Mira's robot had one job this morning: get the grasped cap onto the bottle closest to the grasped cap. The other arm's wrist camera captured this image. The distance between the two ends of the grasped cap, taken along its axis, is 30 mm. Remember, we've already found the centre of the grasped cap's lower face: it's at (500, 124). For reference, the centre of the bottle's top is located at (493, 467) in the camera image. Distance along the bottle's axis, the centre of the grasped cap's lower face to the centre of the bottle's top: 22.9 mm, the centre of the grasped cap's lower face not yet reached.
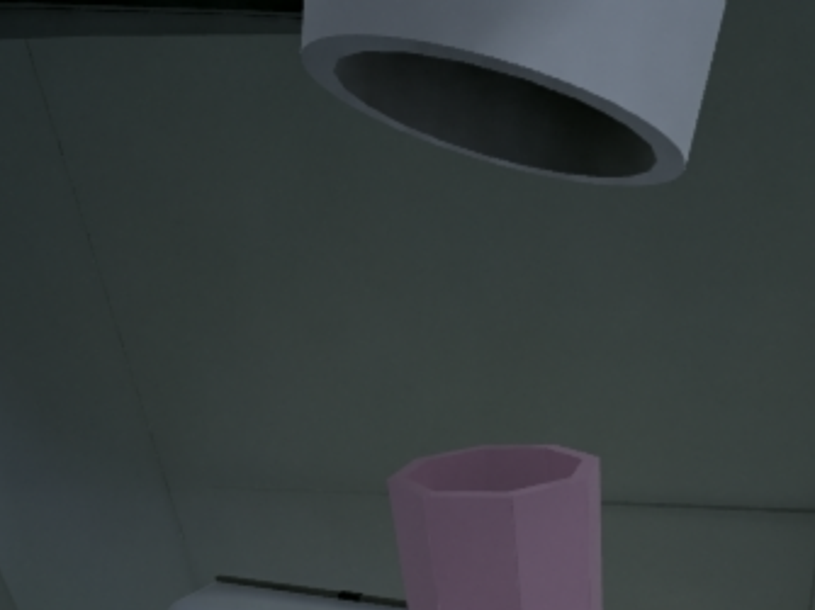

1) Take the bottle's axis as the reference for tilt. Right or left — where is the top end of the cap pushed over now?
It is pushed over to the right.

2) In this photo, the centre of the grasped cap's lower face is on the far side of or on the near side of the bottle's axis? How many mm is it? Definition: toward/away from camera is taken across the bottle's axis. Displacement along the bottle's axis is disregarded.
near side, 8.4 mm

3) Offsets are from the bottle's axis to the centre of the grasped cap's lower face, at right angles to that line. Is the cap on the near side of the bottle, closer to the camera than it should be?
Yes

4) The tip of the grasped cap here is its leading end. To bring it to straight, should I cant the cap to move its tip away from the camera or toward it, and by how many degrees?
Tip away from the camera, 5°

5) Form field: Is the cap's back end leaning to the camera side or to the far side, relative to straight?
The back end leans 5° to the far side.
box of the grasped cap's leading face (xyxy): [300, 35, 685, 185]
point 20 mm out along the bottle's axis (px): (467, 191)
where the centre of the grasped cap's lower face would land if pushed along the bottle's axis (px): (527, 491)
